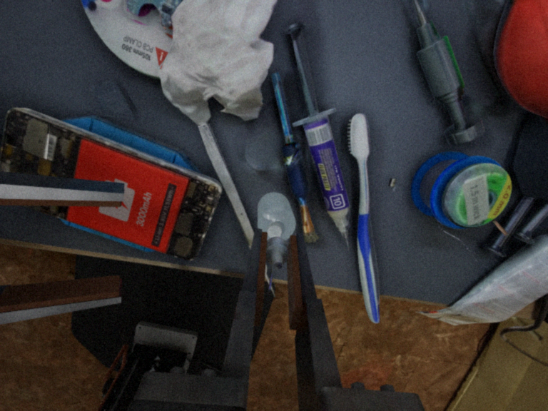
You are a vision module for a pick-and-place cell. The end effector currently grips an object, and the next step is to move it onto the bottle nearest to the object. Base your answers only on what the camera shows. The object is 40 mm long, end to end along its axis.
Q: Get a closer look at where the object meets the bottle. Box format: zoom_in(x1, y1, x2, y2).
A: zoom_in(240, 190, 340, 290)
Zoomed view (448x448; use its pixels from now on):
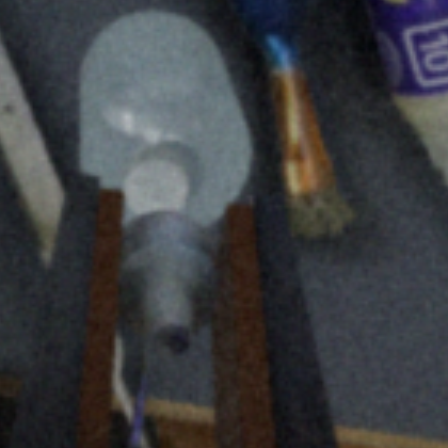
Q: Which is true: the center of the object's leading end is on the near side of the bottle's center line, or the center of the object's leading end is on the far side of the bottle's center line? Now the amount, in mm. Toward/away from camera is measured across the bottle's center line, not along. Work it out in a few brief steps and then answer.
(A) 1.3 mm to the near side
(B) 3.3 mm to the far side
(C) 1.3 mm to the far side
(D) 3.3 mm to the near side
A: Leading end at [163, 257], bottle at [155, 190]
Gap along the axis ≈ 27.3 mm
Pushed straight on, it lands at [153, 169]
Its miss has a component of 20.3 px to the near side
Scale that way ≈ 6.2 px/mm
Offset = 20.3 / 6.2 = 3.3 mm
So: D
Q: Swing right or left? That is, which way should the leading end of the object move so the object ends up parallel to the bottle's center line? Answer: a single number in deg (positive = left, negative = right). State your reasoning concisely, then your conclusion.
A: Leading end at [163, 257]
30 mm back along its center line: [175, 393]
If it were straight, that would be at [179, 396]
The difference has a component of 3.7 px left
At about 9.89 px/mm, that's 3.7 / 9.89 = 0.4 mm
Its rear end leans asin(0.4 / 30) = 1° that way, so its leading end points right
So: 1
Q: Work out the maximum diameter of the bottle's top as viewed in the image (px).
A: 65 px
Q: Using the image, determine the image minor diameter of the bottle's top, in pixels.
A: 59 px
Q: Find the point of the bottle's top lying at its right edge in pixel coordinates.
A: [188, 186]
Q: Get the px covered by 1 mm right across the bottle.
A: 6.7
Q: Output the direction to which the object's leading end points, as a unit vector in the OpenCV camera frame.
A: [-0.03, -0.31, 0.95]
